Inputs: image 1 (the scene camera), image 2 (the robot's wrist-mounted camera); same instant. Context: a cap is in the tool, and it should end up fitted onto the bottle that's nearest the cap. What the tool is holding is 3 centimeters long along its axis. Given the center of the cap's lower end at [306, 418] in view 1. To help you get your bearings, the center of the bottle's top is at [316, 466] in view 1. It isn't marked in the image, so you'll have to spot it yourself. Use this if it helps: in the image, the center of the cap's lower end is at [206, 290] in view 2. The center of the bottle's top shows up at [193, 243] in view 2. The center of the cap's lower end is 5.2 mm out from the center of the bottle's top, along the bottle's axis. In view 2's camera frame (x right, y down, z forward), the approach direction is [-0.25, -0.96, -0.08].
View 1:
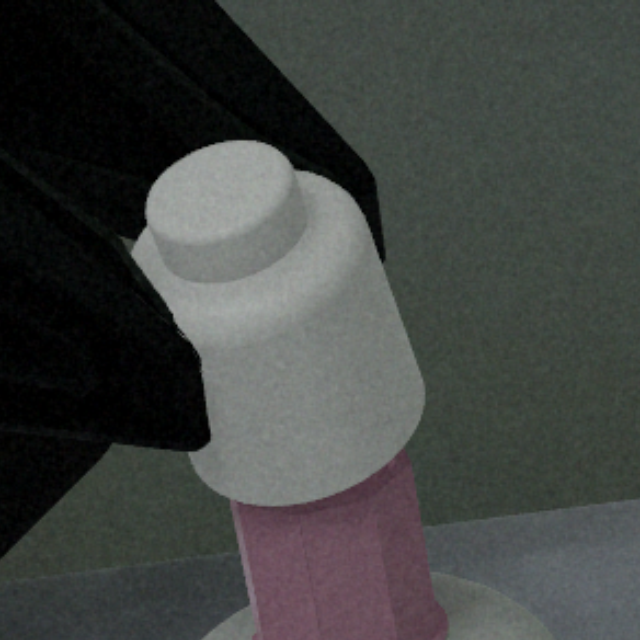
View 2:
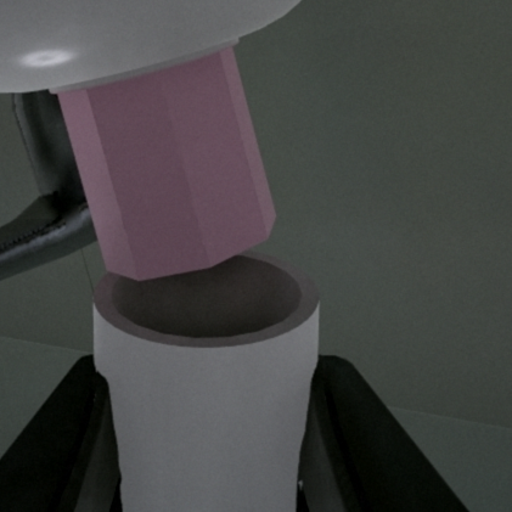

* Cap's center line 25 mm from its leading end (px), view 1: [231, 223]
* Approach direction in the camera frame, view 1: [0.16, 0.88, 0.44]
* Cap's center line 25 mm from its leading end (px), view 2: [205, 504]
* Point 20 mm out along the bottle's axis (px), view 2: [241, 420]
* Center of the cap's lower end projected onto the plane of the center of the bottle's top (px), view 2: [193, 243]
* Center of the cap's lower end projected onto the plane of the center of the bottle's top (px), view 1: [315, 465]

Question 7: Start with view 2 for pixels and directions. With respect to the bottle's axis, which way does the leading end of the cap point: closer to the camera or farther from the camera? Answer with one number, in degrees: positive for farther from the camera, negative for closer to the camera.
-6.7

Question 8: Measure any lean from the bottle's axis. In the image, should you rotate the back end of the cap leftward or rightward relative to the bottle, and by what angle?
Rightward, 14.5°

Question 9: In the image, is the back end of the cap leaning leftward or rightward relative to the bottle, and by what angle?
Leftward, 14.5°

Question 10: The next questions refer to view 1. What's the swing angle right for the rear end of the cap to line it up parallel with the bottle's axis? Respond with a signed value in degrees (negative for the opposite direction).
8.1

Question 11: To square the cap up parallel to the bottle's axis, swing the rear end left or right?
Right
